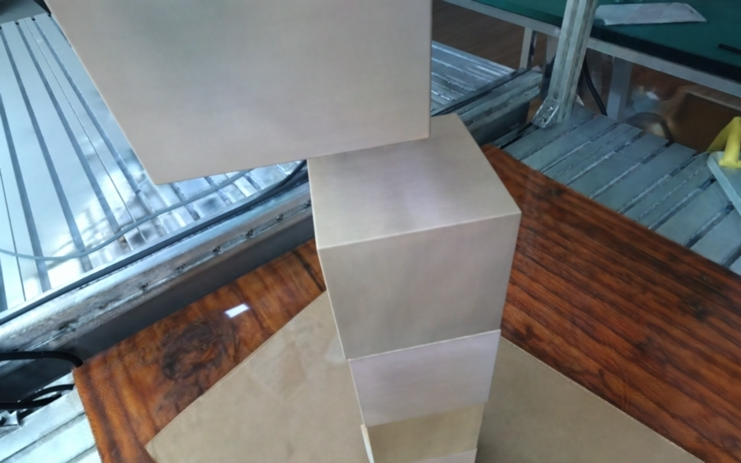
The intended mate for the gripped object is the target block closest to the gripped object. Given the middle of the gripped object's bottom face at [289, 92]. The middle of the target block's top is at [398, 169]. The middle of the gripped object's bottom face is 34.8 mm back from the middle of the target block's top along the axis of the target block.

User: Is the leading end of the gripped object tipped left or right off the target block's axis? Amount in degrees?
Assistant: 1° right
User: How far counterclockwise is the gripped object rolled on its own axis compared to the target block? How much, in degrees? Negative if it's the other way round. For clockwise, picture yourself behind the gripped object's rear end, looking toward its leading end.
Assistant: -1
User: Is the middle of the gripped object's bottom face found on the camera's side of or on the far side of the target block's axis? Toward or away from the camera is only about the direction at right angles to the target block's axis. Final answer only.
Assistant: camera's side
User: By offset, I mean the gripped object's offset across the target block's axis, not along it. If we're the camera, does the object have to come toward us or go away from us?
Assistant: away from us
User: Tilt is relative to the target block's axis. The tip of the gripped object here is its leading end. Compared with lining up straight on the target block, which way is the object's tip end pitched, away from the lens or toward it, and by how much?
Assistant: Away from the lens, 4°
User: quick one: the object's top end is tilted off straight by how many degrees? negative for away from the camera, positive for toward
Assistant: +4°
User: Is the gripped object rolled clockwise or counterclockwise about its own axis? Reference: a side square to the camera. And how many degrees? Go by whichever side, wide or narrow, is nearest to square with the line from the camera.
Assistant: 5° clockwise
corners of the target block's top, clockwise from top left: [303, 136], [457, 111], [524, 212], [315, 249]
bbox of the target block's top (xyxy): [303, 111, 524, 249]
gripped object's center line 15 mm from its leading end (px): [275, 34]
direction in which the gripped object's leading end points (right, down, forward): [0.09, 0.68, 0.73]
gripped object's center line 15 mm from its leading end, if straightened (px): [276, 32]
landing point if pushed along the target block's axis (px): [313, 197]
